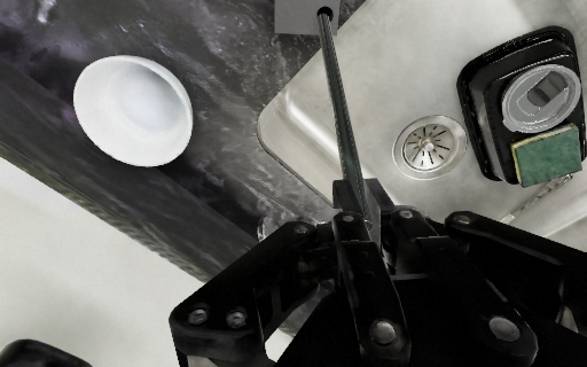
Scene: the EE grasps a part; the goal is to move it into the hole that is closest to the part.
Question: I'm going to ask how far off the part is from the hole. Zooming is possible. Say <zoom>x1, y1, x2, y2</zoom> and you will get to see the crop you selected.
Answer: <zoom>290, 0, 410, 120</zoom>
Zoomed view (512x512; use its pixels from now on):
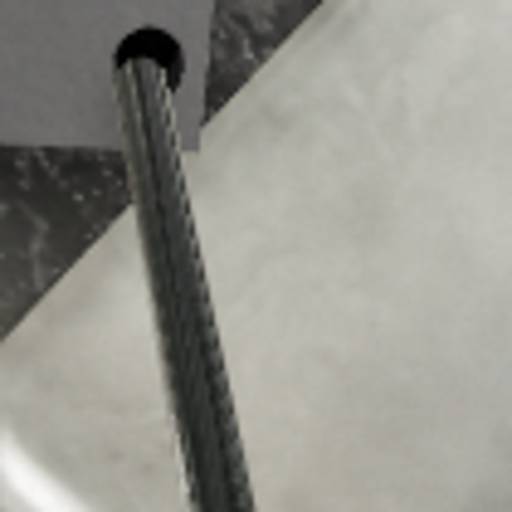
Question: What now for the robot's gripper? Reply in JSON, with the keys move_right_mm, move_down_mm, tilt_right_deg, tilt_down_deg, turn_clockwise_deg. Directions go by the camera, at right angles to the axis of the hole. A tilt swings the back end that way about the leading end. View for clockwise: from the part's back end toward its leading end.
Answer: {"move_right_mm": 1.7, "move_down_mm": -2.7, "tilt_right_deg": -5, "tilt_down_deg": -17, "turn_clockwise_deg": 0}
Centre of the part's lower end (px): (139, 83)
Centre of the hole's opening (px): (148, 66)
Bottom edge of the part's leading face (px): (137, 109)
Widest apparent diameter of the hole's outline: 79 px
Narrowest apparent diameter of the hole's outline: 71 px
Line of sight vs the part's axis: 25°
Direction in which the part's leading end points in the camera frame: [-0.03, -0.75, 0.66]
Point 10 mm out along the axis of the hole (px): (149, 73)
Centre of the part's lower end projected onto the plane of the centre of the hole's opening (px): (139, 81)
